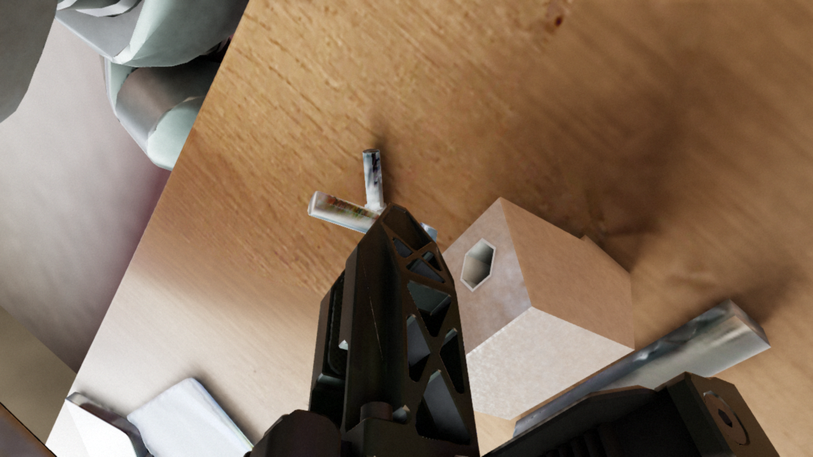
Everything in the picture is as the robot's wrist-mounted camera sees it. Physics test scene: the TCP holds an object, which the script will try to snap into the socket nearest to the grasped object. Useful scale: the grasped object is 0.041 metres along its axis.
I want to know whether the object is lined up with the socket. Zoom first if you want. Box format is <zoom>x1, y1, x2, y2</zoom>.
<zoom>270, 90, 550, 370</zoom>
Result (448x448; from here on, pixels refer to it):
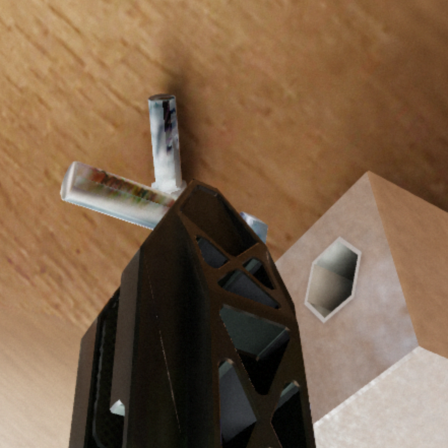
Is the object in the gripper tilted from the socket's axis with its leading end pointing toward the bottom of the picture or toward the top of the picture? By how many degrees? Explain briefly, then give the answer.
Leading end at [252, 243]
30 mm back along its center line: [122, 198]
If it were straight, that would be at [122, 185]
The difference has a component of 11.3 px toward the bottom of the picture
At about 5.35 px/mm, that's 11.3 / 5.35 = 2.1 mm
Its tail end leans asin(2.1 / 30) = 4° that way, so its leading end points toward the top of the picture
So: 4 degrees up
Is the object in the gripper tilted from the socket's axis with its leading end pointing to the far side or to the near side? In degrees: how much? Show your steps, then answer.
If it were straight, the object would be seen about 63° from end-on
It's seen about 58° from end-on
Its tail end leans 63 - 58 = 5° to the near side, so its leading end points to the far side
So: 5 degrees to the far side
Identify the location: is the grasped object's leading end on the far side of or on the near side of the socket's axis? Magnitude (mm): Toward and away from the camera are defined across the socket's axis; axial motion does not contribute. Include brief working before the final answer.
Leading end at [252, 243], socket at [331, 278]
Gap along the axis ≈ 19.8 mm
Pushed straight in, it lands at [327, 276]
Its miss has a component of 5.0 px to the far side
Scale that way ≈ 2.61 px/mm
Offset = 5.0 / 2.61 = 1.9 mm
So: 1.9 mm to the far side
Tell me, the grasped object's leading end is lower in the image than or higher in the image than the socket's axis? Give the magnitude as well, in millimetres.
0.0 mm
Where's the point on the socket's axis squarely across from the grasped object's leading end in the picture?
[256, 245]
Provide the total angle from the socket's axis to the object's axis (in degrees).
6
